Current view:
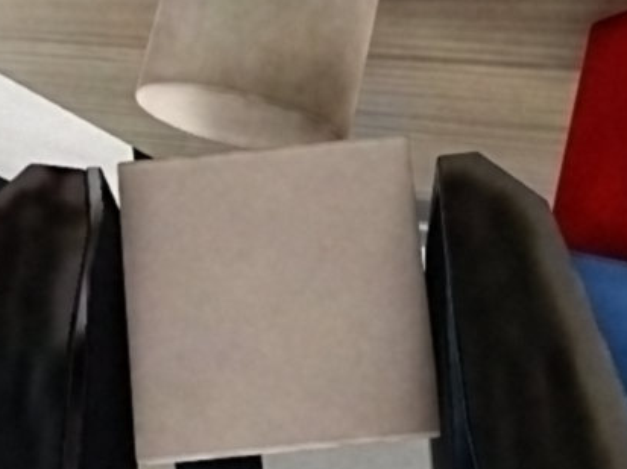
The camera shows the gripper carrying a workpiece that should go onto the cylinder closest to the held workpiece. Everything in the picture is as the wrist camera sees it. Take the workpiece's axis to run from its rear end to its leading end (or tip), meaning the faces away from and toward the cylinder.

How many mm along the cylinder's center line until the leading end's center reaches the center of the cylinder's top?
13 mm

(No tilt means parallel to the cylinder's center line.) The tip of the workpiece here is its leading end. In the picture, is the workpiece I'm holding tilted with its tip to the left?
Yes

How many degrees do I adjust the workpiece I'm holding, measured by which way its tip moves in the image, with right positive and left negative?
18°

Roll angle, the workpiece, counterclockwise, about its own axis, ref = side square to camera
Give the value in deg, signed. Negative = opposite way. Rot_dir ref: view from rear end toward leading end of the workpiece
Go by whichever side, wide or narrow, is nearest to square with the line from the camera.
+1

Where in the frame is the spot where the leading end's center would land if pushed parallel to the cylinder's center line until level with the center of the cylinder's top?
(300, 106)

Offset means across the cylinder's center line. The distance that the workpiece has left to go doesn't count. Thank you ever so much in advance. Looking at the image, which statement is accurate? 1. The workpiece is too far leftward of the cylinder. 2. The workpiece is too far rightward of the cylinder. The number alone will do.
2

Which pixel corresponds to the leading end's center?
(275, 206)

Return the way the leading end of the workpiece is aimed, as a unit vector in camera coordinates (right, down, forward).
[-0.09, -0.97, 0.22]

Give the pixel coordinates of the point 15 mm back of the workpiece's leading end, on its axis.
(287, 328)

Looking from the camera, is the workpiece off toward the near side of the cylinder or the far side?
Near side

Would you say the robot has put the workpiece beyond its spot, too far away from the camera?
No

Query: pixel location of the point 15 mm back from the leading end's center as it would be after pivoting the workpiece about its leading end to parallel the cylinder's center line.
(247, 325)

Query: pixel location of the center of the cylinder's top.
(240, 124)
